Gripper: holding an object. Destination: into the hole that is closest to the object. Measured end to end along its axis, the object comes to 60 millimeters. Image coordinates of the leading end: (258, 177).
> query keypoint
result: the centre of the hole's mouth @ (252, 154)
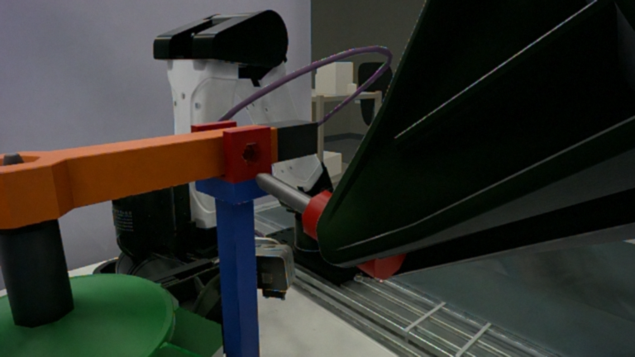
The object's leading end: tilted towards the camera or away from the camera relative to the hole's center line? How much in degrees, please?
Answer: away, 1°

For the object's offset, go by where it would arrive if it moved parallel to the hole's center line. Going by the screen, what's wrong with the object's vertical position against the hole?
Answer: It's low

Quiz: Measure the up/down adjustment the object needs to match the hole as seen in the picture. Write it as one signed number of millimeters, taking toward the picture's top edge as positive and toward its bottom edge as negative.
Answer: +7.4 mm
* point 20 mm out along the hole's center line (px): (291, 163)
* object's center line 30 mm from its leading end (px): (315, 210)

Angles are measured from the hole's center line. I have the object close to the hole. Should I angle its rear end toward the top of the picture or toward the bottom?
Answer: Top

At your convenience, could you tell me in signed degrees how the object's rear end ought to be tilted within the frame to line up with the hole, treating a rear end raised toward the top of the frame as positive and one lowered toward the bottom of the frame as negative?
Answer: +9°
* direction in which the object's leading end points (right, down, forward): [-0.67, -0.34, 0.66]
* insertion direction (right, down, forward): [-0.74, -0.19, 0.65]
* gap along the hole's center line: 3.7 mm

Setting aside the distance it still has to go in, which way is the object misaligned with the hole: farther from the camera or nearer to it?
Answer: Farther
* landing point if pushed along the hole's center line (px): (252, 175)
